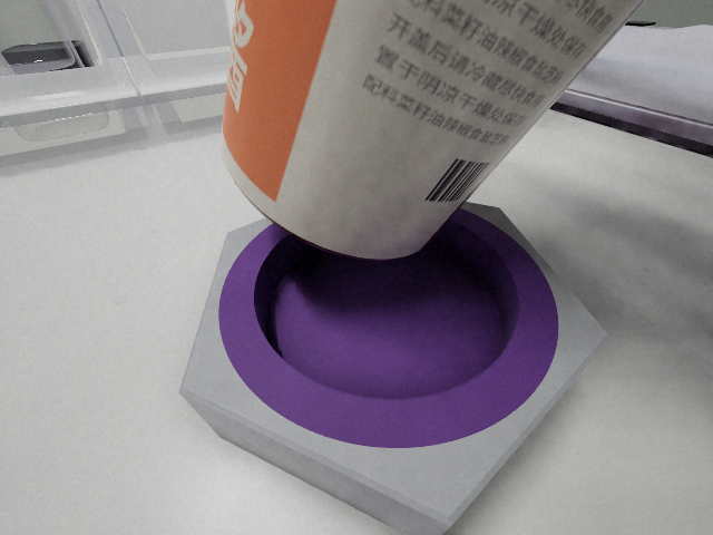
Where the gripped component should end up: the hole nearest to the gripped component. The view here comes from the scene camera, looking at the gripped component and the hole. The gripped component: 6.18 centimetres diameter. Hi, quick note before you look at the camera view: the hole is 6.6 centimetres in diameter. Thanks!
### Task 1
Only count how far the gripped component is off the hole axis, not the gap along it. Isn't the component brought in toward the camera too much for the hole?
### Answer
No

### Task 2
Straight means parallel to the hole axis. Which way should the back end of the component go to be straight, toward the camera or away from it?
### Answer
Away from the camera, by 7.6°.

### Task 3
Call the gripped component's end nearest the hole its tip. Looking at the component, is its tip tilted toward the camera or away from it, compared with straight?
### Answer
away

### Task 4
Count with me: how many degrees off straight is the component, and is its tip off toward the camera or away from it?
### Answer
7.6 degrees, away from the camera.

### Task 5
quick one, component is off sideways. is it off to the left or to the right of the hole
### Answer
to the left

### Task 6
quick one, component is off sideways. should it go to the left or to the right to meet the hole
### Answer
to the right

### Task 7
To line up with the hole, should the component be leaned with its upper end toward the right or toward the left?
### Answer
Its upper end should be leaned toward the left.
